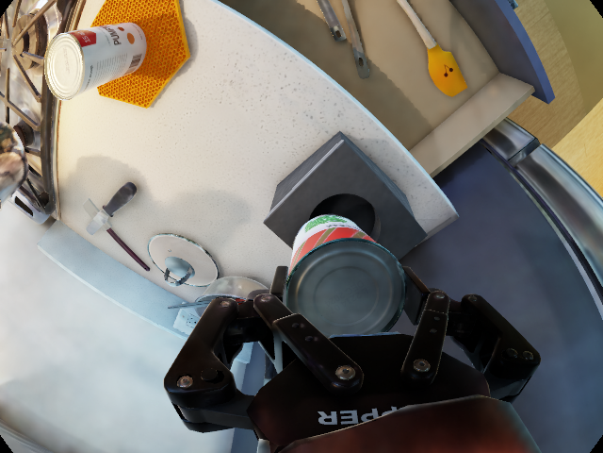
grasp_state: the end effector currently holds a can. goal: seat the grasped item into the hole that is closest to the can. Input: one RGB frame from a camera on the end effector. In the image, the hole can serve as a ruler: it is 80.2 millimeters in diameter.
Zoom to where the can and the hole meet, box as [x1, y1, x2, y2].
[230, 90, 490, 350]
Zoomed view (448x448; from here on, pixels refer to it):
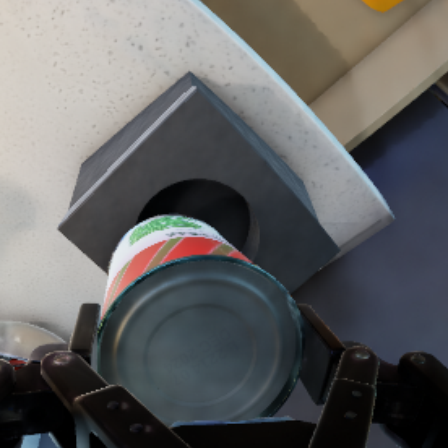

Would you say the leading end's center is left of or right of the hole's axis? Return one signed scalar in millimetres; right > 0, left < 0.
-18.2

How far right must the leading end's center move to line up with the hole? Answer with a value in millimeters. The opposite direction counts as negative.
18.2

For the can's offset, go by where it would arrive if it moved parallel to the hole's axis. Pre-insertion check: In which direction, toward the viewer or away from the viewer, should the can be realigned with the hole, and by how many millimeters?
Toward the viewer, 10.2 mm

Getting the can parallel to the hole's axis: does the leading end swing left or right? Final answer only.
Right

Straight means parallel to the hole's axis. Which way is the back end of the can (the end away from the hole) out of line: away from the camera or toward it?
Toward it

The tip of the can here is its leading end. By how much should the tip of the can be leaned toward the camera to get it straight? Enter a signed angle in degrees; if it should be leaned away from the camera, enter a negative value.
10°
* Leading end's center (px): [171, 277]
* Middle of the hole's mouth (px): [197, 241]
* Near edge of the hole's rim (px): [188, 179]
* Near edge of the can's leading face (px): [161, 214]
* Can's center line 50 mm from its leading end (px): [181, 305]
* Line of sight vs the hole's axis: 22 degrees
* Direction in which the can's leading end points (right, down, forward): [0.01, -0.17, 0.99]
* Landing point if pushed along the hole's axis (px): [170, 259]
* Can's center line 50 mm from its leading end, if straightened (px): [174, 323]
